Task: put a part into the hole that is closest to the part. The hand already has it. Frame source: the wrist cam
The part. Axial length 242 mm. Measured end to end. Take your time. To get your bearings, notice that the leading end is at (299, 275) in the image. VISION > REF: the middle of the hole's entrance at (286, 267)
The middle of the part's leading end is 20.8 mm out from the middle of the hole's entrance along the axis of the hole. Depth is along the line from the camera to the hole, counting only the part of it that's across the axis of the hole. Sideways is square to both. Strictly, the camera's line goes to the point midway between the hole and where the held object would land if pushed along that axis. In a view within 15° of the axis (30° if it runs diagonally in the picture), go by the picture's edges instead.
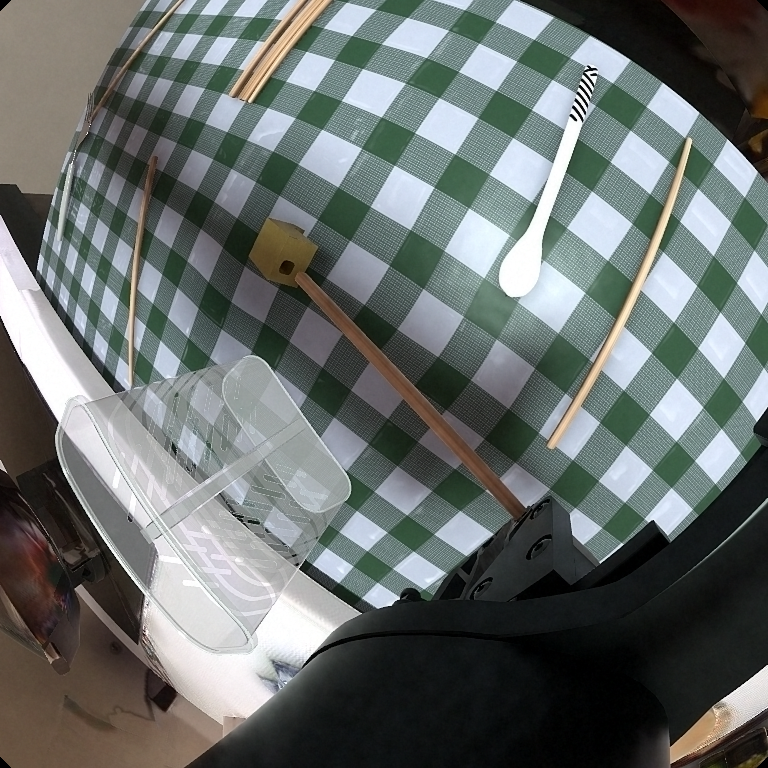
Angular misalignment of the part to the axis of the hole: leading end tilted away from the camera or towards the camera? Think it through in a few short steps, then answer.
If it were straight, the part would be seen about 35° from end-on
It's seen about 47° from end-on
Its back end leans 47 - 35 = 12° away from the camera, so its leading end points towards the camera
=> Towards
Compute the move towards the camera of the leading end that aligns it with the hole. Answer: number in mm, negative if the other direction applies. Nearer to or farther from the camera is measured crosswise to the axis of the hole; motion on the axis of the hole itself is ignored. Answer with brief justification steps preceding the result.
Leading end at (299, 275), hole at (286, 267)
Gap along the axis ≈ 20.8 mm
Pushed straight in, it lands at (285, 261)
Its miss has a component of 5.3 px towards the camera
Scale that way ≈ 1.4 px/mm
Offset = 5.3 / 1.4 = 3.8 mm
=> -3.8
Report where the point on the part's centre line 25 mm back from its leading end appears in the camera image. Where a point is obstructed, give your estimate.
(324, 302)
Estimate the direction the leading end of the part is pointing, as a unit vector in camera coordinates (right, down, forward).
[-0.63, -0.69, 0.36]
